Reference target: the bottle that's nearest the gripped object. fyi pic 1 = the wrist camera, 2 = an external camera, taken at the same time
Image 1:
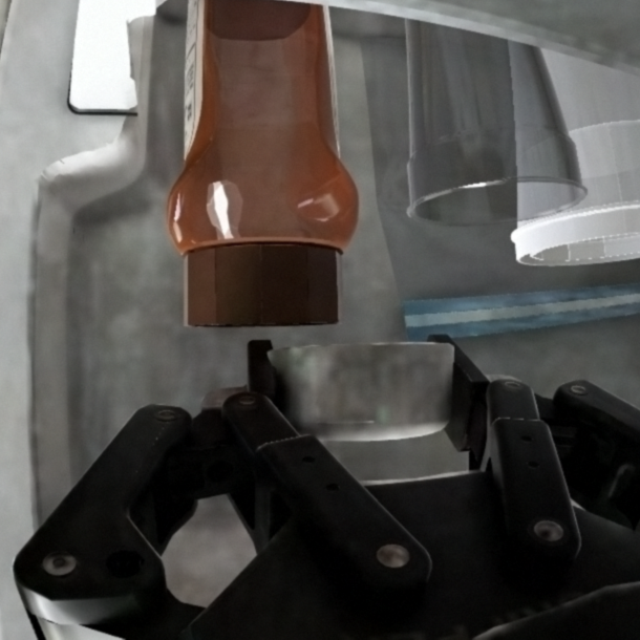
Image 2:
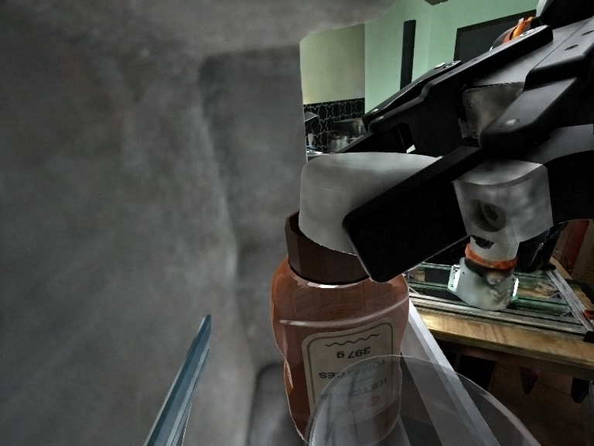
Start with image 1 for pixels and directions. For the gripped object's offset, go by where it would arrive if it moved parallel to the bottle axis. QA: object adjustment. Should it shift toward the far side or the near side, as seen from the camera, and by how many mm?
Far side, 3.1 mm
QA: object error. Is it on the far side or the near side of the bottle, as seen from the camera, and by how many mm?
Near side, 3.1 mm
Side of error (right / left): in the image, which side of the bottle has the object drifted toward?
Right
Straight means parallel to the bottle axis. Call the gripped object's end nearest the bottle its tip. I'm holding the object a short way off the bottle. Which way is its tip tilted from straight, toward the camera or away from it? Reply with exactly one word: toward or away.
away
